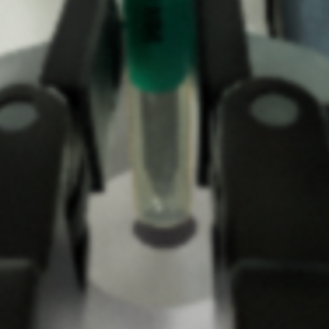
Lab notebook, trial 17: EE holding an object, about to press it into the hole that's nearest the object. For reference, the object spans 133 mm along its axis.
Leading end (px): [163, 219]
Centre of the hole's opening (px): [165, 227]
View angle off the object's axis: 38 degrees
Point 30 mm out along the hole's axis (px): [157, 131]
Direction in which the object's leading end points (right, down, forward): [0.06, 0.79, 0.62]
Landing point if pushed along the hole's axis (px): [164, 233]
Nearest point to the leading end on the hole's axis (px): [164, 213]
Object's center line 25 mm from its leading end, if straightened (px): [157, 138]
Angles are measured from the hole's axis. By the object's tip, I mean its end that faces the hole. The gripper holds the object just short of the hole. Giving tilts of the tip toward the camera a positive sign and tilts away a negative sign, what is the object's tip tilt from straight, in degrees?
-6°
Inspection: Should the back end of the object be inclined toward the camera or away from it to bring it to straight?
The back end should be inclined 6° away from the camera.
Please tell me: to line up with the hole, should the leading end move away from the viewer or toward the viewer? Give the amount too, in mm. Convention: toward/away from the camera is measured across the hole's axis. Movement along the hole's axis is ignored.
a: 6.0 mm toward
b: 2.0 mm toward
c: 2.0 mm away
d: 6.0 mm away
c
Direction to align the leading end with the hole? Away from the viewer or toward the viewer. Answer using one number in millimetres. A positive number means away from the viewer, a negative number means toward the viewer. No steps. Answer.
+2.0
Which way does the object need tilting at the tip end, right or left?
Right
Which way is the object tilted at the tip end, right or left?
Left
